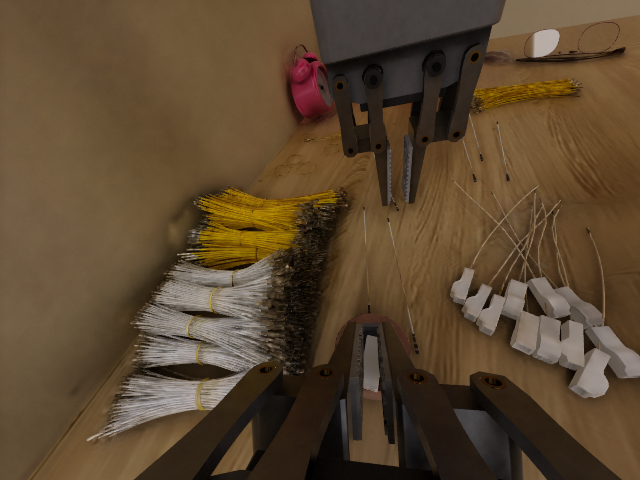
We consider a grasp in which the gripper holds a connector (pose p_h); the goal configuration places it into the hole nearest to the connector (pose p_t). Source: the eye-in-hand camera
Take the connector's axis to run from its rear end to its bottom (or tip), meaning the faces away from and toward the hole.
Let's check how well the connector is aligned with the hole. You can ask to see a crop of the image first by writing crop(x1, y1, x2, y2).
crop(310, 270, 470, 430)
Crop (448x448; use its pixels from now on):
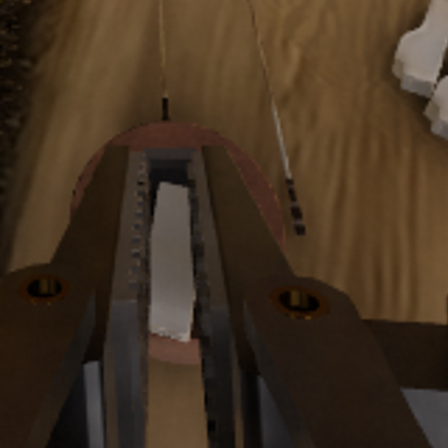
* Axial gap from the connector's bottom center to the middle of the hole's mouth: 6.6 mm
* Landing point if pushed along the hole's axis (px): (175, 271)

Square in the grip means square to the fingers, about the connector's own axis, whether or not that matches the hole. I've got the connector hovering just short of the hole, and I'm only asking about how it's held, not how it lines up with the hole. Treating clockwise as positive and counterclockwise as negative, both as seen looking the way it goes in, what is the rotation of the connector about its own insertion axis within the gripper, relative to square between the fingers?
12°

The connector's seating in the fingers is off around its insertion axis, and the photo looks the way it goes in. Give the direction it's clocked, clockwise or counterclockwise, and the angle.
clockwise, 12°
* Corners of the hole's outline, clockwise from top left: (147, 158), (193, 158), (202, 289), (150, 287)
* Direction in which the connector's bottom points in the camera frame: [0.18, 0.66, 0.73]

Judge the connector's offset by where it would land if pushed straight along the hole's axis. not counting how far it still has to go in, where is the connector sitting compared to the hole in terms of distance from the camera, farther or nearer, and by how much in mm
nearer, 10.4 mm

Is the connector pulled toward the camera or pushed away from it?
pulled
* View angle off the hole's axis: 18°
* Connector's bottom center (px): (174, 262)
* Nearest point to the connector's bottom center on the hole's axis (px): (171, 209)
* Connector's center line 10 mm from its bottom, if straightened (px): (171, 247)
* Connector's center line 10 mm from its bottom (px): (172, 247)
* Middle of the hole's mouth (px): (173, 219)

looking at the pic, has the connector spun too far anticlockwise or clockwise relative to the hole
clockwise

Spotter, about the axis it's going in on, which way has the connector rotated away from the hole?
Clockwise
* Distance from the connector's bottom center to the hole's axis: 10.5 mm
